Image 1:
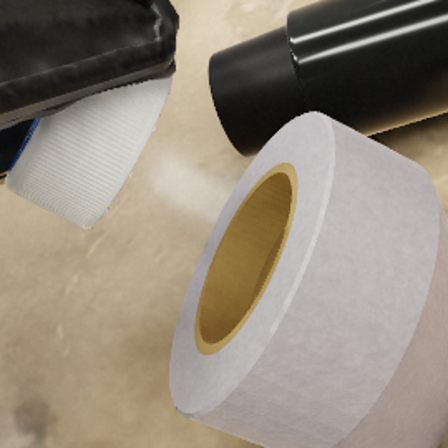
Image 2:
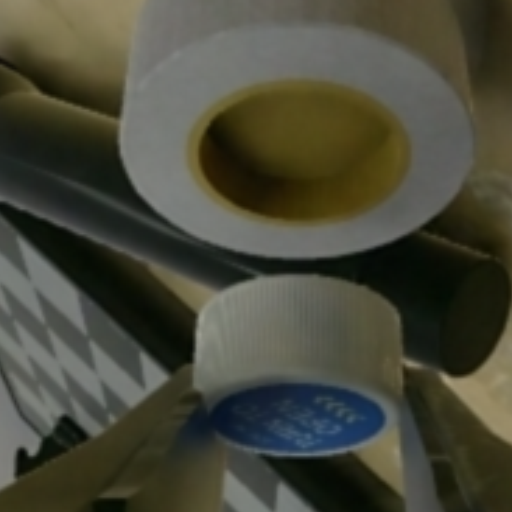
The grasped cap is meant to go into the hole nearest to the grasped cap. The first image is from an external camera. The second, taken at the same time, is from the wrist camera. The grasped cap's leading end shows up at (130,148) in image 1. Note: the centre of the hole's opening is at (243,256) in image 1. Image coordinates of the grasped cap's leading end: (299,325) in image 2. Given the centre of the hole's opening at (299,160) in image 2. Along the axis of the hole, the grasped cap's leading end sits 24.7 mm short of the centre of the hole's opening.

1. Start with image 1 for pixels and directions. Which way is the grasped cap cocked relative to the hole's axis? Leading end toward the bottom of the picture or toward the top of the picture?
down
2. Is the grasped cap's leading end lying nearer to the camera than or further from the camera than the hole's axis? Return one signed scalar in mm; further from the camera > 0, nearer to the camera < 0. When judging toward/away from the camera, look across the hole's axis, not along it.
4
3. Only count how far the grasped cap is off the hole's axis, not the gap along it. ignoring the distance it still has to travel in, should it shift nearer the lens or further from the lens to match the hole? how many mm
nearer the lens, 4 mm
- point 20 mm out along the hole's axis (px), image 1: (136,207)
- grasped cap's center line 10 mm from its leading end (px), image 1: (75,120)
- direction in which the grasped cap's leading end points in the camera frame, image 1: [0.84, 0.46, 0.30]
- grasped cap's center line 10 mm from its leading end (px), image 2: (298,386)
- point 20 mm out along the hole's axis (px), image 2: (299,266)
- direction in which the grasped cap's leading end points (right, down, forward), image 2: [-0.01, -0.85, 0.53]
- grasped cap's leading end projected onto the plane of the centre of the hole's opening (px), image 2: (299,196)
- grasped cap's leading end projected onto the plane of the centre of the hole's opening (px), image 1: (258,209)
